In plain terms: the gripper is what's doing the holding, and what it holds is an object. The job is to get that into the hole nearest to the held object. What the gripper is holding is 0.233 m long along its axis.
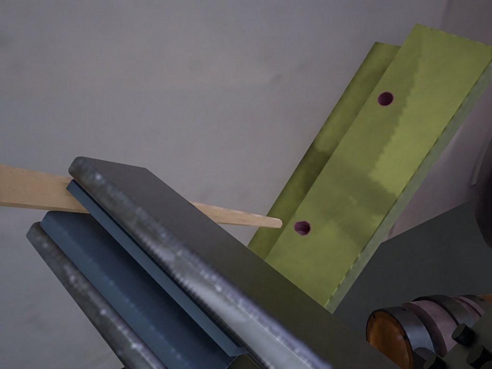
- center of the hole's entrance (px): (302, 227)
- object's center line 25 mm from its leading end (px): (255, 219)
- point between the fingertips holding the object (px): (94, 200)
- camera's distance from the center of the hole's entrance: 19.6 cm
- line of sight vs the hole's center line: 21 deg
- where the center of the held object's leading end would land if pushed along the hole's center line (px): (293, 226)
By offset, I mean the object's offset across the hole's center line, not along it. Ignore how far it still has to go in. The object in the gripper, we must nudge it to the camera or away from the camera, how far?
To the camera, 5 mm.
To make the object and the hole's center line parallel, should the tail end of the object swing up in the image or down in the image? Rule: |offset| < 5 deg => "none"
none
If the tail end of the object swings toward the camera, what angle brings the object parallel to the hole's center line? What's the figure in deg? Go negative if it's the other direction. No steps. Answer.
-4
